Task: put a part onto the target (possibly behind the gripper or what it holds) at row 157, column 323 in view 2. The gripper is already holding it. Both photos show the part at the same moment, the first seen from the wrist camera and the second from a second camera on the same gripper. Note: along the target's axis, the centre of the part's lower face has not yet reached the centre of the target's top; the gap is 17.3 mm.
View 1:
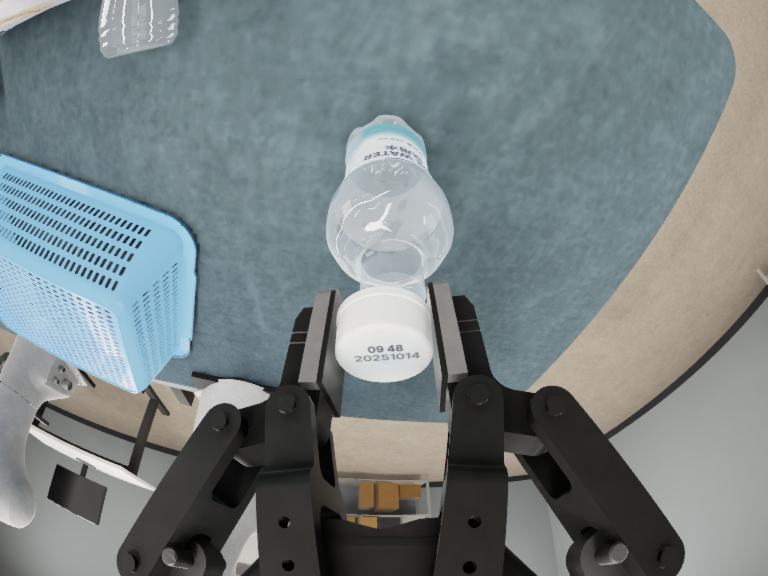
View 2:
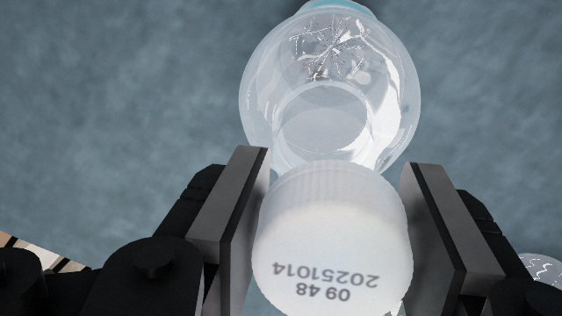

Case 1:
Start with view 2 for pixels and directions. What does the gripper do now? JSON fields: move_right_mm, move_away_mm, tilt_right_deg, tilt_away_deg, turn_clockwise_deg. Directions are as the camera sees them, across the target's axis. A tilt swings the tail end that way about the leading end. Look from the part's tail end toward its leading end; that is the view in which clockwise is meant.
{"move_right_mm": -2.4, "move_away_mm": -7.4, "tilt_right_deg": 0, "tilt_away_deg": -2, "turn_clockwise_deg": 0}
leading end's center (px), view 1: (384, 320)
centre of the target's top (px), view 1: (393, 297)
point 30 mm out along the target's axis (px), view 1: (396, 365)
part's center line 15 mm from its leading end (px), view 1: (384, 358)
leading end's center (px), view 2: (331, 223)
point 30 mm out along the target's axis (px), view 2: (318, 227)
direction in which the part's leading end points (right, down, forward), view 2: [0.12, -0.44, 0.89]
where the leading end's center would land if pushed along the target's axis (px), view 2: (332, 184)
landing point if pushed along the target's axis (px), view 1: (383, 284)
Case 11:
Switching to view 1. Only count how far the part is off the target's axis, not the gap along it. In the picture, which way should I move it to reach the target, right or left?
right
